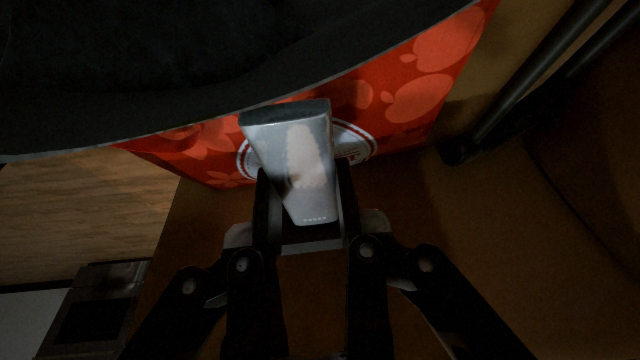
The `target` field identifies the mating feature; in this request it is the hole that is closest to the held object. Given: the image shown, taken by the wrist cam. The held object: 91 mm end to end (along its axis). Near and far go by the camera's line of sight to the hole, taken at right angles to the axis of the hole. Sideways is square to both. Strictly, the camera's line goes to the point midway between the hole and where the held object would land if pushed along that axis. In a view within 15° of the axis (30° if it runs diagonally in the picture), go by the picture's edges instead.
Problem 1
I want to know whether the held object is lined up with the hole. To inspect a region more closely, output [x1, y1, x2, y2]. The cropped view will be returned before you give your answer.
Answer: [200, 50, 420, 270]
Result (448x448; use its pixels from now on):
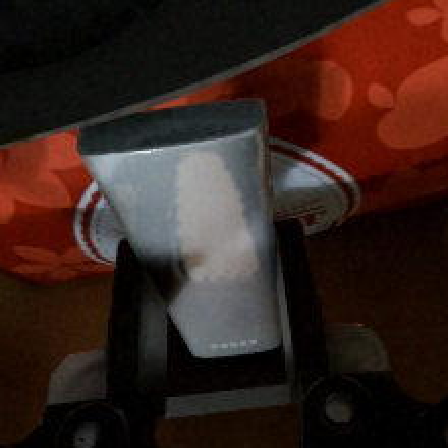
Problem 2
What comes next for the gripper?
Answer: Move the held object 5.4 mm left and 2.2 mm away from the camera. Then slide it straight in.
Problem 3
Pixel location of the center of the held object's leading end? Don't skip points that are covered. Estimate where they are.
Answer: [236, 341]
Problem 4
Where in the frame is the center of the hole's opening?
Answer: [223, 352]
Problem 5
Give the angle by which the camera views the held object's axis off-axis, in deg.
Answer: 23
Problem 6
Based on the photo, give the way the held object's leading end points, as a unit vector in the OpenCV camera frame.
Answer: [0.10, 0.53, 0.84]
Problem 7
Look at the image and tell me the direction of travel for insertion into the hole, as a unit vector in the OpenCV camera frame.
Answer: [0.11, 0.53, 0.84]
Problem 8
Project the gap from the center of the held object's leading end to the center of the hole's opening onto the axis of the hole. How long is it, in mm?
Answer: 10.2 mm
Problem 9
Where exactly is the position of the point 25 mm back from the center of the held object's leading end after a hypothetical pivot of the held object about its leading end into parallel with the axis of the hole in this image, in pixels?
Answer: [225, 308]
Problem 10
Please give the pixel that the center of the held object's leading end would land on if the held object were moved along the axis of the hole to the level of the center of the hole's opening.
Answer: [239, 352]
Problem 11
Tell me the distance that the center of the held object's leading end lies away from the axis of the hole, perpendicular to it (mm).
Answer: 5.8
